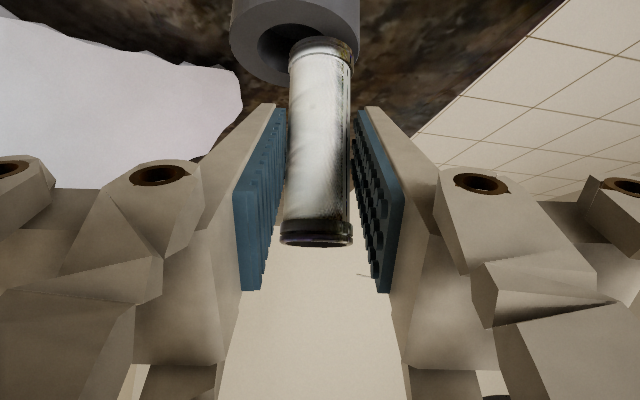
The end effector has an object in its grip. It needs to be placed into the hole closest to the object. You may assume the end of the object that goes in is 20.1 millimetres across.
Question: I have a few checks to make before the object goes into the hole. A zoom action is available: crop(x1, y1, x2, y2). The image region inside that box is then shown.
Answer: crop(130, 0, 510, 380)
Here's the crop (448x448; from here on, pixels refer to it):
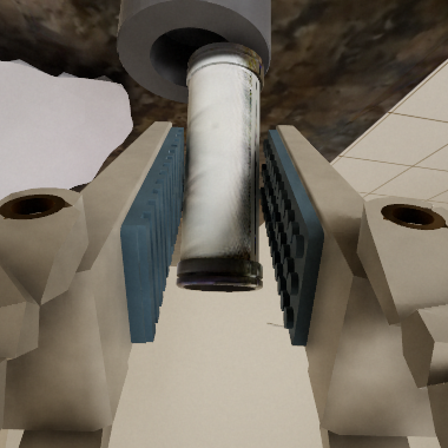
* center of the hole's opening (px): [194, 61]
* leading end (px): [225, 67]
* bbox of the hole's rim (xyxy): [149, 27, 238, 88]
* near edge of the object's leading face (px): [228, 40]
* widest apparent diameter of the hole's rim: 89 px
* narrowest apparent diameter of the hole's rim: 60 px
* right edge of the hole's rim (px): [238, 64]
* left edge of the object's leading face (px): [187, 64]
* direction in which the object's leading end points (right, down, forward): [0.02, -0.97, 0.23]
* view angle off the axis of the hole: 52°
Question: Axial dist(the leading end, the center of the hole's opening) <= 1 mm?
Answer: yes
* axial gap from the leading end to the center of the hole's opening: 0 mm
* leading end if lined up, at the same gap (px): [194, 62]
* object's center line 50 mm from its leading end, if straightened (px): [219, 250]
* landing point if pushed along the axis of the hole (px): [225, 66]
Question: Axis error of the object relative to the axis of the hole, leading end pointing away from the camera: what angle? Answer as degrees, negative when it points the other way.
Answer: -2
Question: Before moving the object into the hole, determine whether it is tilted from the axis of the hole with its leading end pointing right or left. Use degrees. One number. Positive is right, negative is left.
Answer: -1
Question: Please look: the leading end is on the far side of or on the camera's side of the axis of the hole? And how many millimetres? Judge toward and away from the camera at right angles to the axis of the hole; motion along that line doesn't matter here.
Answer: far side, 1 mm
